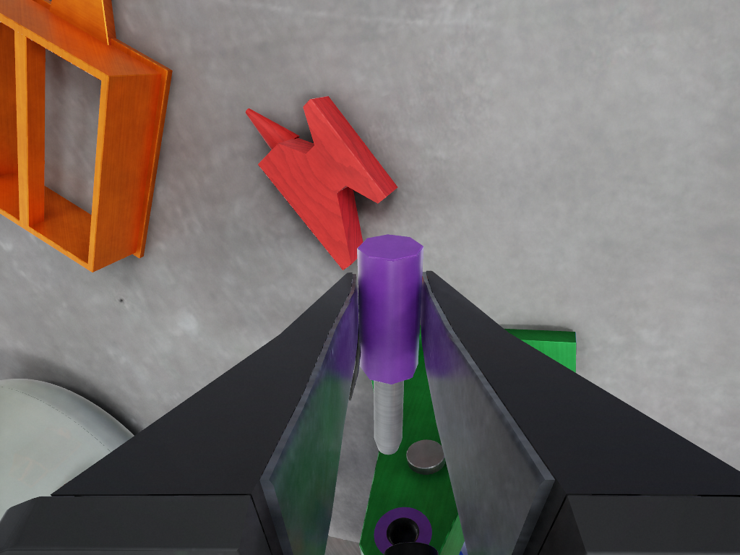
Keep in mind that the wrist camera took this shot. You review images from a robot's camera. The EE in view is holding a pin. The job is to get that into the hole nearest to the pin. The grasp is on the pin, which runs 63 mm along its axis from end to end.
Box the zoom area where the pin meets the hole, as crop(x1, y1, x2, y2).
crop(260, 275, 540, 555)
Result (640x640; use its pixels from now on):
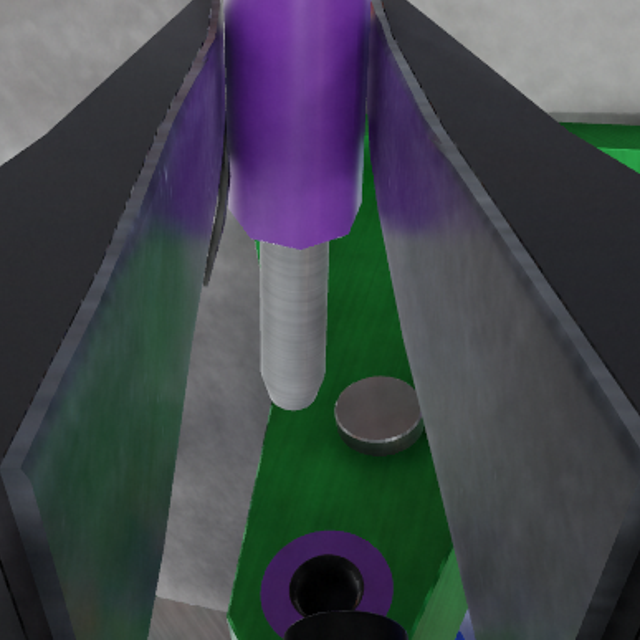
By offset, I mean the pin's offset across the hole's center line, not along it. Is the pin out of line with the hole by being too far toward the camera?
No
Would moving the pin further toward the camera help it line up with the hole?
Yes
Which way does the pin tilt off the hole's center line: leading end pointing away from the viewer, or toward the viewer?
Away
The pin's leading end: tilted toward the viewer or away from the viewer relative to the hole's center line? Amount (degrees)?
Away, 6°
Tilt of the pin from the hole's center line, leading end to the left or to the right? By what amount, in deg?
Left, 9°
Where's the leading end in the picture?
(292, 393)
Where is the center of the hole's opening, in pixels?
(326, 588)
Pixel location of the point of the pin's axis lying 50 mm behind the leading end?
(297, 47)
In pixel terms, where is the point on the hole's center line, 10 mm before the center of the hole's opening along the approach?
(315, 534)
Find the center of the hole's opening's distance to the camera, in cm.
16.1 cm
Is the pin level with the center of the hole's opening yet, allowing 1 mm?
No
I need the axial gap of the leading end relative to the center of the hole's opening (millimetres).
31 mm
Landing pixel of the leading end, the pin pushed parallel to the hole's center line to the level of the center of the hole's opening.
(327, 570)
